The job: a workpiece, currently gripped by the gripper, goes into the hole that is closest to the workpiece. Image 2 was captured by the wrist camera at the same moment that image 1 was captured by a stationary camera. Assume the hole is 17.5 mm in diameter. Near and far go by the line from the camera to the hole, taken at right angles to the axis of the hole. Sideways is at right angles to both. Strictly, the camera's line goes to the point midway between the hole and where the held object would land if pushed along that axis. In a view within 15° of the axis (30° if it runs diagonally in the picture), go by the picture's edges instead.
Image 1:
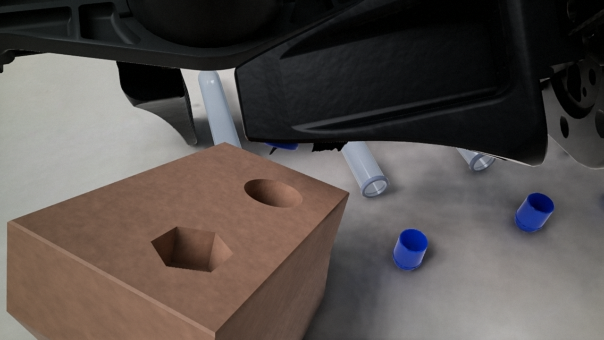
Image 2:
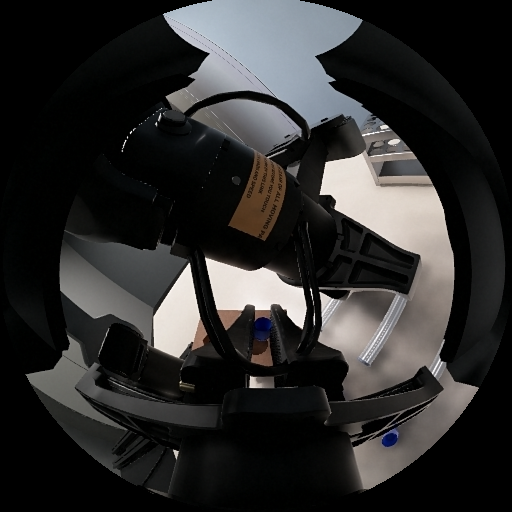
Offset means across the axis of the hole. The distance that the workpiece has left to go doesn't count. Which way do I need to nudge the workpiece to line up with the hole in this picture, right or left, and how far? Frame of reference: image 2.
Left, 7.1 mm

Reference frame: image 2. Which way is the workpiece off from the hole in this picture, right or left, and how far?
Right, 7.1 mm

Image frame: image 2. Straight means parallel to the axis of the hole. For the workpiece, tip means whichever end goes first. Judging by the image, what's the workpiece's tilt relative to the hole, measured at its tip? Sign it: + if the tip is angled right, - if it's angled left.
-15°

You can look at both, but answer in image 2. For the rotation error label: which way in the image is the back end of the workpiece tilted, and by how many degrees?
Right, 15°
